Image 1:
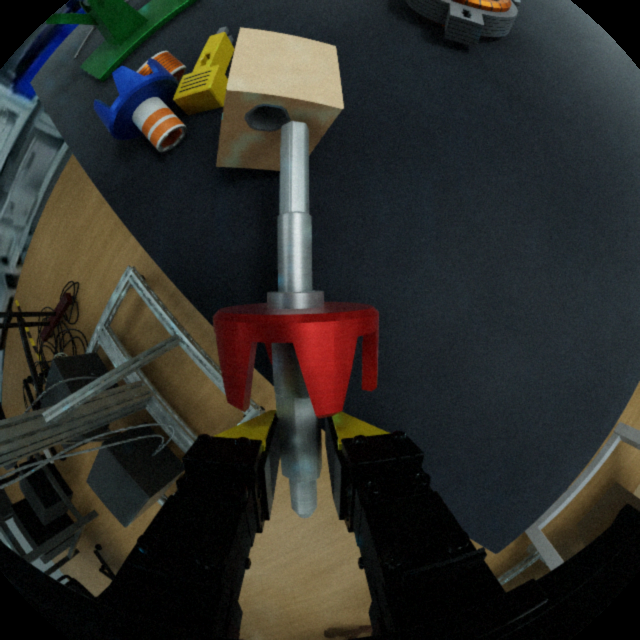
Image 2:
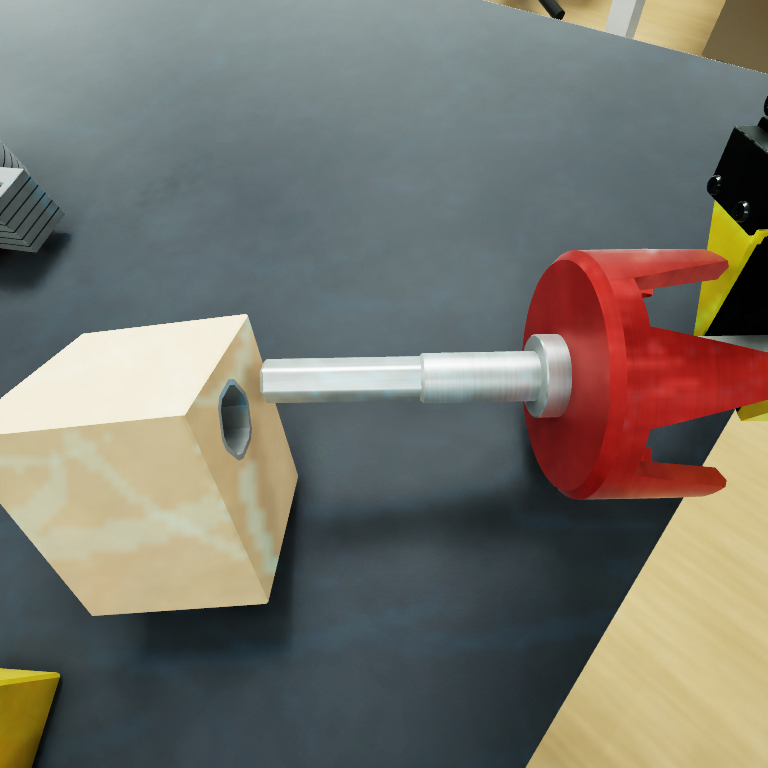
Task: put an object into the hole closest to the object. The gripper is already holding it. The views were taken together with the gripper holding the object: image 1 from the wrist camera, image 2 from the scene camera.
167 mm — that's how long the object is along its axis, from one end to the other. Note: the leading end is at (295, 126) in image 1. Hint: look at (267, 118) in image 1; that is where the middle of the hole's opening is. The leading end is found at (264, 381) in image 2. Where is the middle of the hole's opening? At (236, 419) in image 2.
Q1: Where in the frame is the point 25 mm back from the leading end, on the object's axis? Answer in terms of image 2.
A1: (368, 379)
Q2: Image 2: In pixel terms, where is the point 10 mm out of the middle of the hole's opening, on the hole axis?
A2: (279, 415)
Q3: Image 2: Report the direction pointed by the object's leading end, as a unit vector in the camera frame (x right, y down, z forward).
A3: [-1.00, 0.02, 0.00]
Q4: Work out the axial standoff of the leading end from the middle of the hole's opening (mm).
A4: 5.0 mm
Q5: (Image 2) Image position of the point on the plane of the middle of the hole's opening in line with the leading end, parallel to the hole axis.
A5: (244, 383)
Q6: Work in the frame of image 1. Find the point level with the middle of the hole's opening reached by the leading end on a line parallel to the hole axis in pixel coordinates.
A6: (294, 117)
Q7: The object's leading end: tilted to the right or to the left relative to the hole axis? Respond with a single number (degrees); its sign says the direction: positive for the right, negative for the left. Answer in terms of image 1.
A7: 1
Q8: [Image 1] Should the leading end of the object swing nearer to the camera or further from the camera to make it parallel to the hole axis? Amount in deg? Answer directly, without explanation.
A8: Further, 7°
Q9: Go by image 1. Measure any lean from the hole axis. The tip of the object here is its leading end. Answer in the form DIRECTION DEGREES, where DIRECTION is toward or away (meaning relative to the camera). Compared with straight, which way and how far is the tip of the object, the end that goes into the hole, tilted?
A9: toward 7
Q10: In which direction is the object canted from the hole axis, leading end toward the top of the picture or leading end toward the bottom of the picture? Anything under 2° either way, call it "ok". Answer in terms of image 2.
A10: Up
